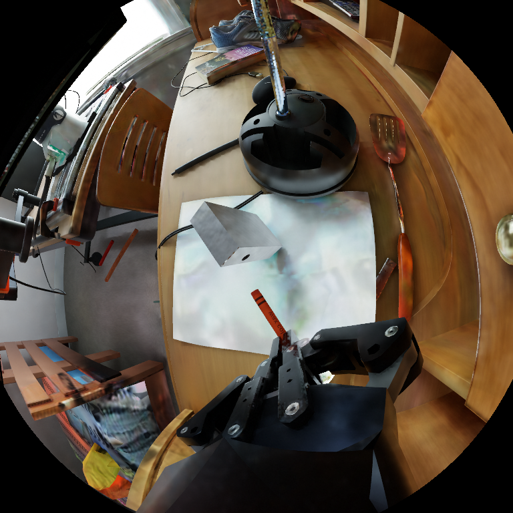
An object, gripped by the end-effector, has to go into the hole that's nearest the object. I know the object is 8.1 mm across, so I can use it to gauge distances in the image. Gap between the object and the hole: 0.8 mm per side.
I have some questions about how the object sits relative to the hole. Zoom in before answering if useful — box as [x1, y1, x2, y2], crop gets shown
[180, 240, 290, 350]
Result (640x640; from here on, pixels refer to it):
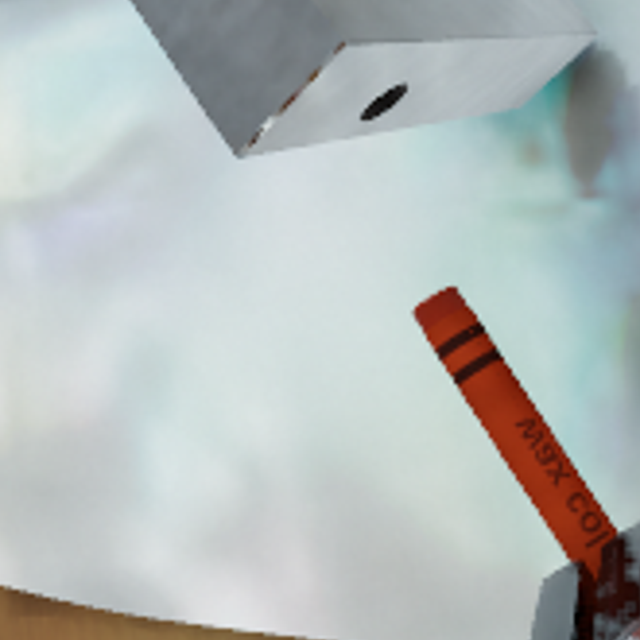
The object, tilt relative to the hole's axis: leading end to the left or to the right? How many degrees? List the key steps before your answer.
Leading end at (432, 298)
30 mm back along its center line: (544, 470)
If it were straight, that would be at (556, 461)
The difference has a component of 14.9 px to the left
At about 6.97 px/mm, that's 14.9 / 6.97 = 2.1 mm
Its rear end leans asin(2.1 / 30) = 4° that way, so its leading end points to the right
Answer: right, 4°
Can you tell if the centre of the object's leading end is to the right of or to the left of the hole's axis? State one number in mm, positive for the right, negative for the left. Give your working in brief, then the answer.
Leading end at (432, 298), hole at (384, 102)
Gap along the axis ≈ 31.1 mm
Pushed straight in, it lands at (312, 134)
Its miss has a component of 77.2 px to the left
Scale that way ≈ 6.38 px/mm
Offset = 77.2 / 6.38 = 12.1 mm
Answer: -12.1
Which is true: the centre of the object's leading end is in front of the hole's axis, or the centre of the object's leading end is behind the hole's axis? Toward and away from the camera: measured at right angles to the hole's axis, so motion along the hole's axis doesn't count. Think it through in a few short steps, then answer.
Leading end at (432, 298), hole at (384, 102)
Gap along the axis ≈ 31.1 mm
Pushed straight in, it lands at (312, 134)
Its miss has a component of 17.7 px toward the viewer
Scale that way ≈ 1.83 px/mm
Offset = 17.7 / 1.83 = 9.7 mm
Answer: in front
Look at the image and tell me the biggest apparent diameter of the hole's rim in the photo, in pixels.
59 px
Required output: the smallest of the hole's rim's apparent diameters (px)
17 px
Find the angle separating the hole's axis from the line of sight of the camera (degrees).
74°
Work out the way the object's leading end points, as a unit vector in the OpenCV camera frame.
[-0.53, -0.79, 0.31]
